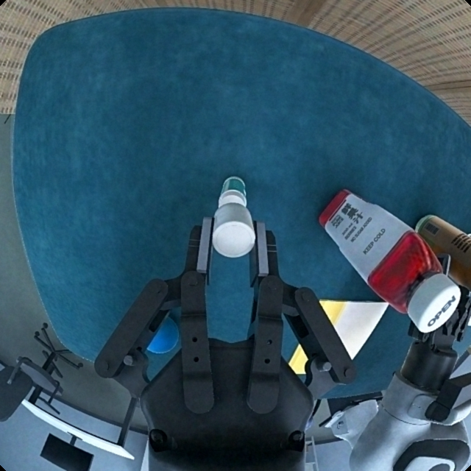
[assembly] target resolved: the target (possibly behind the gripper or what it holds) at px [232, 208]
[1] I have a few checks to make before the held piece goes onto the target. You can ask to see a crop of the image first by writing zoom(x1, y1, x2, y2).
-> zoom(190, 170, 290, 270)
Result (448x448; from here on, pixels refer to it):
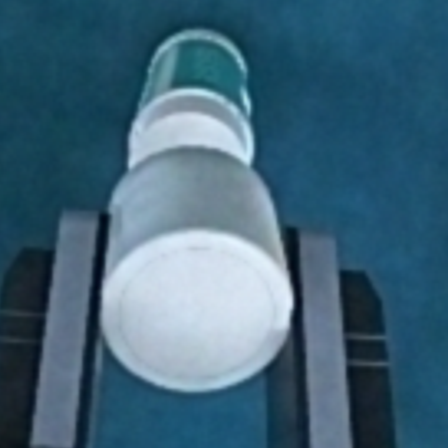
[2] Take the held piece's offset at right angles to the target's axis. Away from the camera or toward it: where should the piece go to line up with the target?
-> Away from it
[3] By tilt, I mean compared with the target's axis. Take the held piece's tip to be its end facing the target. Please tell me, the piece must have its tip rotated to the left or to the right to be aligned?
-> To the right.
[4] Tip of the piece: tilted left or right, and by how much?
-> Left by 4°
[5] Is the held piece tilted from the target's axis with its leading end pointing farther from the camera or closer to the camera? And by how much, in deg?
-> 8° closer
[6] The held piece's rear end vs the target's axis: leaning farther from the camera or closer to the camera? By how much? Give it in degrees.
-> 8° farther
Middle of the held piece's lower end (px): (190, 221)
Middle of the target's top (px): (188, 170)
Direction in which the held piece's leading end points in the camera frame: [-0.04, -0.53, 0.84]
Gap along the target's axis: 34.4 mm
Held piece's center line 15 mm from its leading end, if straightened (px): (187, 259)
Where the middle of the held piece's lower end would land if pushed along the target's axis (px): (196, 156)
